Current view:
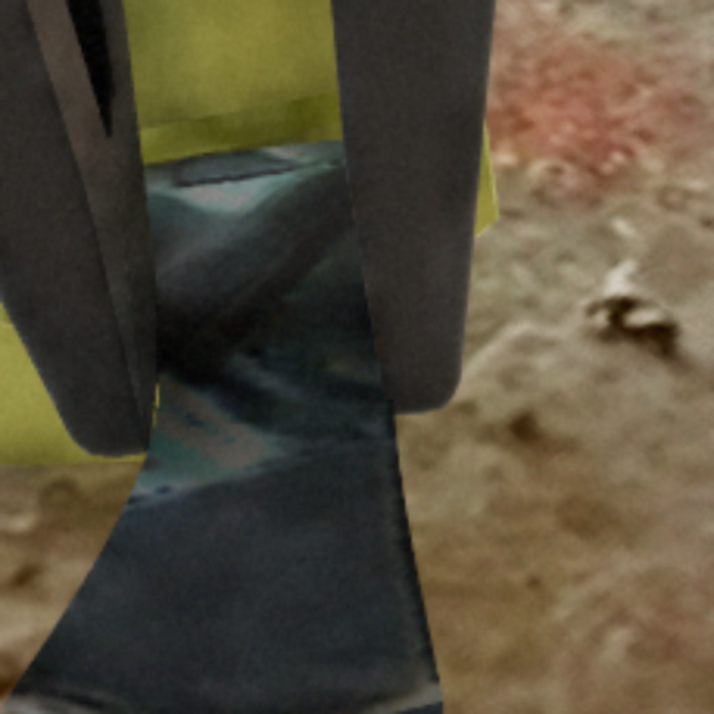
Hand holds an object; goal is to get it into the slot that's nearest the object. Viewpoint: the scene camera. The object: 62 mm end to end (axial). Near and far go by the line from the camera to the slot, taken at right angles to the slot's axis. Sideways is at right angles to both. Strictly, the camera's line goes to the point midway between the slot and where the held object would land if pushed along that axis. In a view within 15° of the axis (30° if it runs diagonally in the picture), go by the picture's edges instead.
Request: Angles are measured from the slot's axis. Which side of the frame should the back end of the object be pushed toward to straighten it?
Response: Right

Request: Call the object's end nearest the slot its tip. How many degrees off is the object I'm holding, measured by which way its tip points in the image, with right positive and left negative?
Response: 12°

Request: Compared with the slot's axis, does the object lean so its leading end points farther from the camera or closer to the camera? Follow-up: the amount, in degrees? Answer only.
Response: 0°

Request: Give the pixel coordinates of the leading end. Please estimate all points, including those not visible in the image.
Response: (245, 158)

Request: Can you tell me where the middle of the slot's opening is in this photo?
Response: (229, 130)

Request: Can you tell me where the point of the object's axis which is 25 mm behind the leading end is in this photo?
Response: (237, 348)

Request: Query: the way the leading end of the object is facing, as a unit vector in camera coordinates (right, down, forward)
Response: [-0.03, -0.32, 0.95]

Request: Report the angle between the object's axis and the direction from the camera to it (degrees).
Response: 23

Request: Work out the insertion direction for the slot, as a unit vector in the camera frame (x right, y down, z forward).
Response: [-0.21, -0.21, 0.95]

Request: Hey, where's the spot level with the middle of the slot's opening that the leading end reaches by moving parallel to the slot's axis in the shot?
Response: (229, 132)

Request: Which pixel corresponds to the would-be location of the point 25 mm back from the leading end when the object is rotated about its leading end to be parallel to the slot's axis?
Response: (327, 294)
